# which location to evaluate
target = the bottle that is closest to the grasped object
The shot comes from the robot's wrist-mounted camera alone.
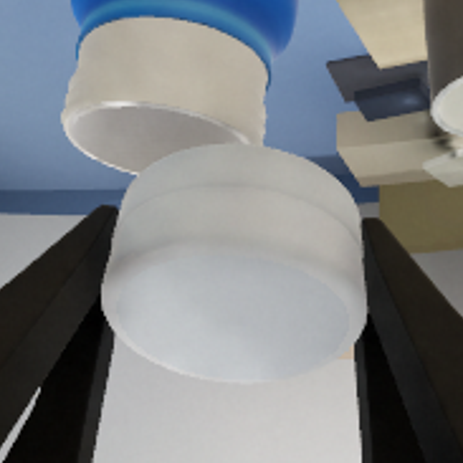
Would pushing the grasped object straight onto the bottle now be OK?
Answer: No. Tilt the grasped object's tail end 25.2° farther from the camera, pivoting on its leading end. Shift the grasped object 0.015 m left and 0.005 m closer to the camera. Then push it straight on.
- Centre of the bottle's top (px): (160, 146)
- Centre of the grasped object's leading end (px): (239, 229)
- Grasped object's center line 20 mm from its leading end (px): (232, 325)
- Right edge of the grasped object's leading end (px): (357, 241)
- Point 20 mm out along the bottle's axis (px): (143, 258)
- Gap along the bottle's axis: 0.012 m
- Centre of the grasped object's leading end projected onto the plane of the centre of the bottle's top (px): (245, 168)
